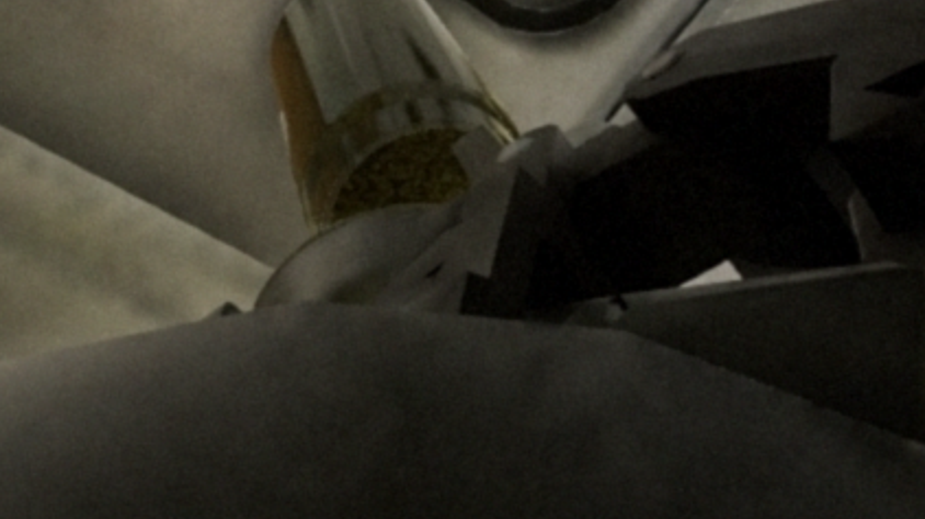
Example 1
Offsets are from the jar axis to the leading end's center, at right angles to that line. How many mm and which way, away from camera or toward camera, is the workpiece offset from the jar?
4.2 mm toward the camera.
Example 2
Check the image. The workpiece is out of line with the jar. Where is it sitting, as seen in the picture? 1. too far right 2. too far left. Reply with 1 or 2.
2
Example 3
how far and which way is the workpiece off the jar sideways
11.4 mm left
